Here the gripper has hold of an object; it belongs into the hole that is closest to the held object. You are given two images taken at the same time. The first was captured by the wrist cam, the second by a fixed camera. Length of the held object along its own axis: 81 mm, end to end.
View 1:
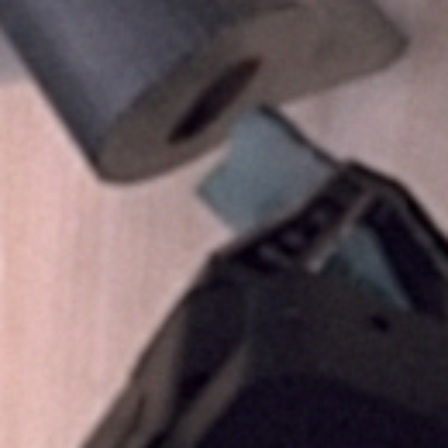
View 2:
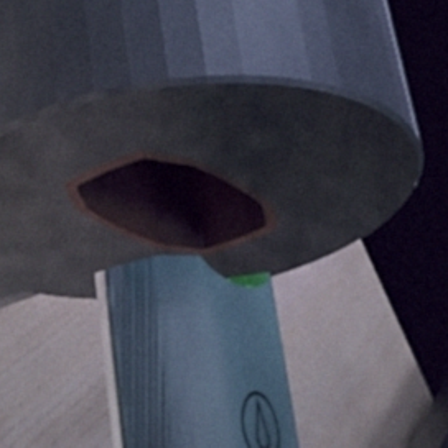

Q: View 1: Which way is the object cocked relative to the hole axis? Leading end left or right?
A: Left
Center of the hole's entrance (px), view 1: [214, 102]
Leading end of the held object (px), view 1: [230, 148]
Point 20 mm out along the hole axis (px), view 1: [274, 179]
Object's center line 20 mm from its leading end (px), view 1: [306, 215]
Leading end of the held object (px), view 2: [187, 277]
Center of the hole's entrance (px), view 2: [176, 207]
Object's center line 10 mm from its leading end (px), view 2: [200, 370]
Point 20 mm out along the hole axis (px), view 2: [199, 379]
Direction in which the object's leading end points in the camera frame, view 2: [-0.13, -0.92, 0.36]
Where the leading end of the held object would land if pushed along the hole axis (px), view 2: [176, 195]
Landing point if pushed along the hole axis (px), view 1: [202, 111]
